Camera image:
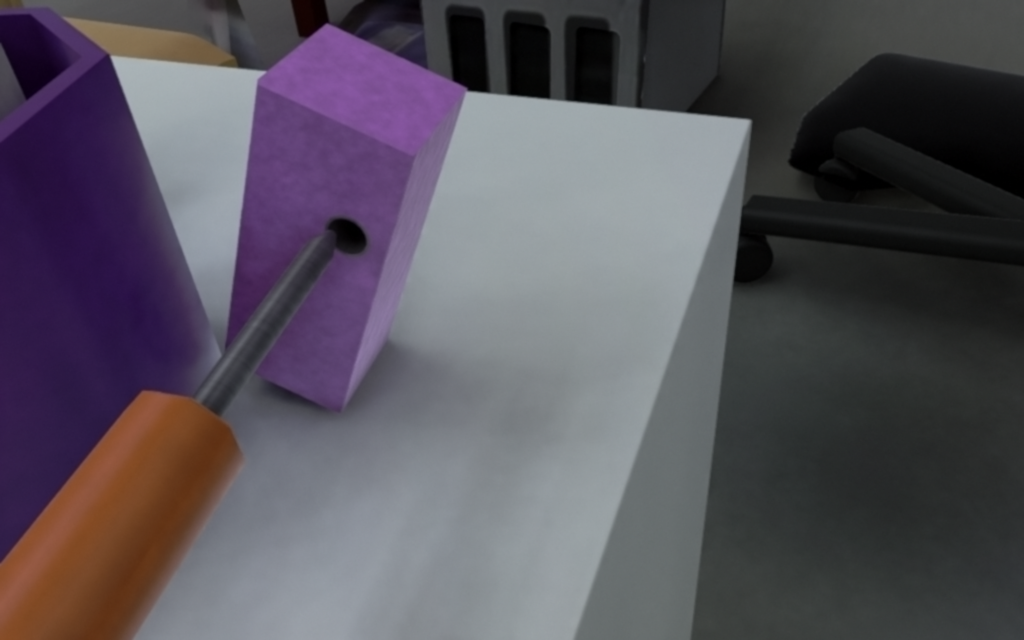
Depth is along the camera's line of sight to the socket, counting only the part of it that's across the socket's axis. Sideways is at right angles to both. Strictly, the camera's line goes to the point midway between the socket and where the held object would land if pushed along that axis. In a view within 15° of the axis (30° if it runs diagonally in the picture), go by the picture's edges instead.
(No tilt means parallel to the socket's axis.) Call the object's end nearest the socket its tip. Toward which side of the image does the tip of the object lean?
Left

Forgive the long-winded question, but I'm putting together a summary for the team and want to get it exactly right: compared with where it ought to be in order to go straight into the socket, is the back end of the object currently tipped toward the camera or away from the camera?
Away

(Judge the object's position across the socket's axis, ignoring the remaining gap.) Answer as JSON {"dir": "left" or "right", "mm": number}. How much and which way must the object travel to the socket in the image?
{"dir": "right", "mm": 2.3}

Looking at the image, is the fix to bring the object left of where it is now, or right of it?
The fix is to bring it right.

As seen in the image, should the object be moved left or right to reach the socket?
Right

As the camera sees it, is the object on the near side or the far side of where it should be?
the near side
